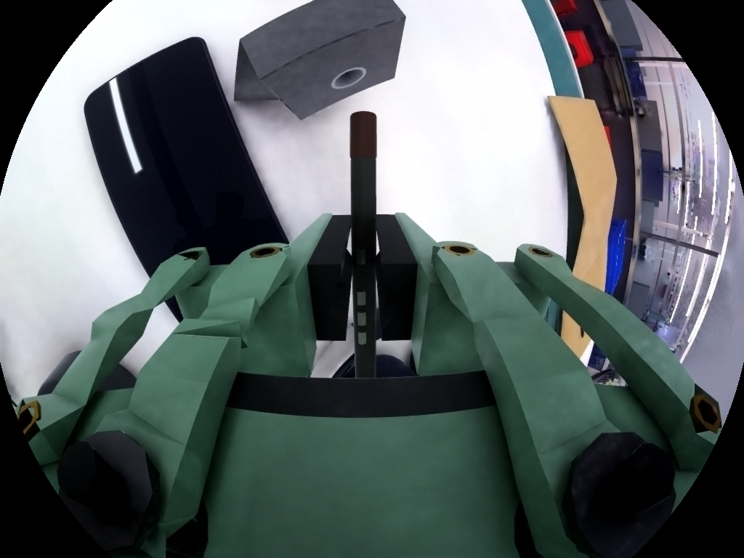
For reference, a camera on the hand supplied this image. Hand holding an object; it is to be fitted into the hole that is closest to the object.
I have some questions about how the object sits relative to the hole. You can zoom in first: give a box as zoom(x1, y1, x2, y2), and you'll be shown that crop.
zoom(260, 30, 440, 210)
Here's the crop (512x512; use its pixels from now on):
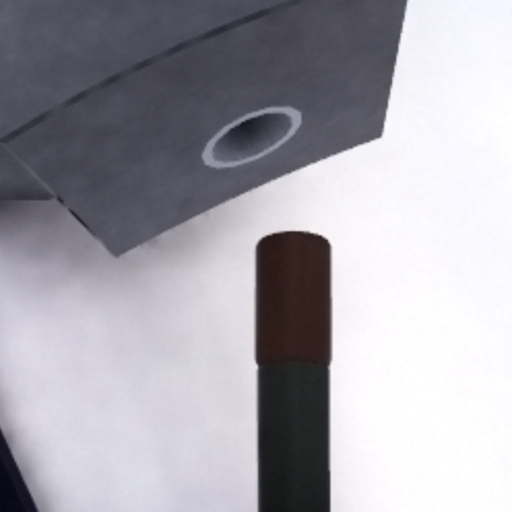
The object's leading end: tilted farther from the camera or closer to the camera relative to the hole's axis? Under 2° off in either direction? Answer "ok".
farther
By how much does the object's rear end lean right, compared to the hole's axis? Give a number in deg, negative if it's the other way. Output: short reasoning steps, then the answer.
Leading end at (293, 240)
30 mm back along its center line: (293, 435)
If it were straight, that would be at (384, 415)
The difference has a component of 88.7 px left
At about 6.92 px/mm, that's 88.7 / 6.92 = 12.8 mm
Its rear end leans asin(12.8 / 30) = 25° that way, so its leading end points right
Answer: -25
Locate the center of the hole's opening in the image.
(252, 137)
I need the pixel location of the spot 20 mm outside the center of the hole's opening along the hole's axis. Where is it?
(310, 240)
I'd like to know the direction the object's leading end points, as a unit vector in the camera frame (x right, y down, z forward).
[0.00, -0.96, -0.28]
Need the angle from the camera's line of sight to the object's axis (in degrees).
70°
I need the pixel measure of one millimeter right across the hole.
6.6
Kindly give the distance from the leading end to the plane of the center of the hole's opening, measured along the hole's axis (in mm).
19.0 mm
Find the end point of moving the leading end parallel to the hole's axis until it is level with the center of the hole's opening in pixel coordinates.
(238, 142)
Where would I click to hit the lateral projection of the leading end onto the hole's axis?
(307, 234)
